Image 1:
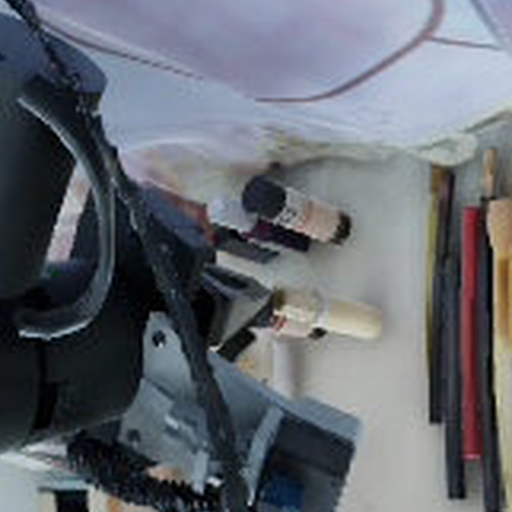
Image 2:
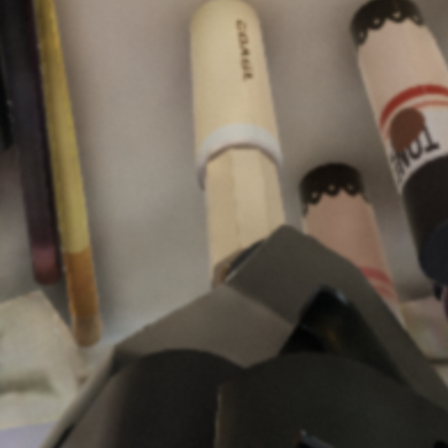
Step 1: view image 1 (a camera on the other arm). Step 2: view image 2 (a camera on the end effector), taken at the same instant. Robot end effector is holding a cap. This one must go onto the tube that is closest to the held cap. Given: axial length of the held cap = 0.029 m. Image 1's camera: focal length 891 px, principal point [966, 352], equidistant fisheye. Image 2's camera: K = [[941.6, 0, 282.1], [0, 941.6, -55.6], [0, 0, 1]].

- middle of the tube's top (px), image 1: [276, 298]
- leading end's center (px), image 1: [264, 309]
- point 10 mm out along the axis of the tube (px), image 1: [263, 295]
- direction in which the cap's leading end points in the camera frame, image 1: [0.19, 0.07, 0.98]
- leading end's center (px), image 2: [275, 274]
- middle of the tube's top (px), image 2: [251, 277]
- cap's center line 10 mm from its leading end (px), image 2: [295, 320]
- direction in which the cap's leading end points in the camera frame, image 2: [-0.32, -0.42, 0.85]
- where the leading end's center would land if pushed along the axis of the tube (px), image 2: [272, 253]
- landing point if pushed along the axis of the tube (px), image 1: [271, 310]

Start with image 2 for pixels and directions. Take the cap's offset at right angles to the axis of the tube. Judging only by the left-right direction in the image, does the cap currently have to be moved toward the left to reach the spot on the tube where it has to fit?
Yes

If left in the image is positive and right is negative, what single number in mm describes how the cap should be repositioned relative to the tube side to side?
+4 mm

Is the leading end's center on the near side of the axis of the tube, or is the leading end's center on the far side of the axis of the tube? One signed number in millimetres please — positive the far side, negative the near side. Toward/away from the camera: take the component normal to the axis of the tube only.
-5

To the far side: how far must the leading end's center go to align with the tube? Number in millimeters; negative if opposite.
+5

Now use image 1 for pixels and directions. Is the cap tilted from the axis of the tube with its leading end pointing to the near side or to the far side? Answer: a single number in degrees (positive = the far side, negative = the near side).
-11

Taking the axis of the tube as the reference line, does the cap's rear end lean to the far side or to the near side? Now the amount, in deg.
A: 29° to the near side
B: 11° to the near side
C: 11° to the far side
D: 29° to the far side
C
